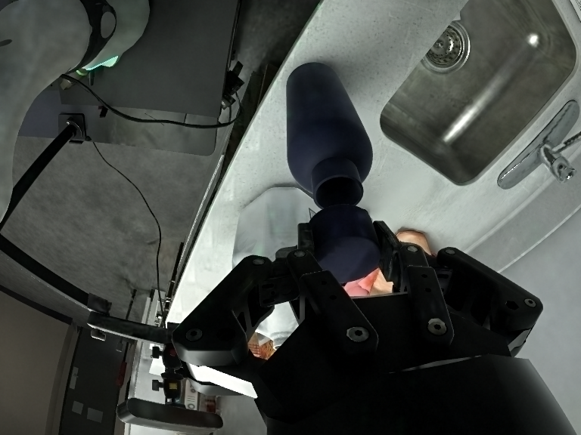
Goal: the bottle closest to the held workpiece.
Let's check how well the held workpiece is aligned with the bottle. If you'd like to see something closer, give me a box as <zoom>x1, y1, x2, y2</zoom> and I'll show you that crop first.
<zoom>280, 170, 410, 300</zoom>
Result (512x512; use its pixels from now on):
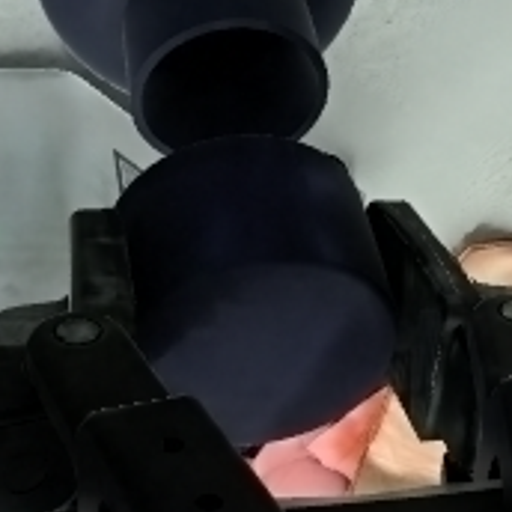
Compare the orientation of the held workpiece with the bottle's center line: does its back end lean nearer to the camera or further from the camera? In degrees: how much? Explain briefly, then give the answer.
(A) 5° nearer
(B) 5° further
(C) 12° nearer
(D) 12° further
If it were straight, the held workpiece would be seen about 50° from end-on
It's seen about 45° from end-on
Its back end leans 50 - 45 = 5° nearer to the camera, so its leading end points further from the camera
Final answer: A
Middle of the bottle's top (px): (230, 97)
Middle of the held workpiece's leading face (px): (234, 233)
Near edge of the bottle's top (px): (215, 20)
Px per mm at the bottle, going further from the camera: 4.0
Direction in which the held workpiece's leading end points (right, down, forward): [-0.01, -0.66, 0.75]
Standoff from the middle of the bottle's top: 31.3 mm
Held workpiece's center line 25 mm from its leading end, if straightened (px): (256, 363)
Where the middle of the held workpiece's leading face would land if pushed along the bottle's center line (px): (211, 102)
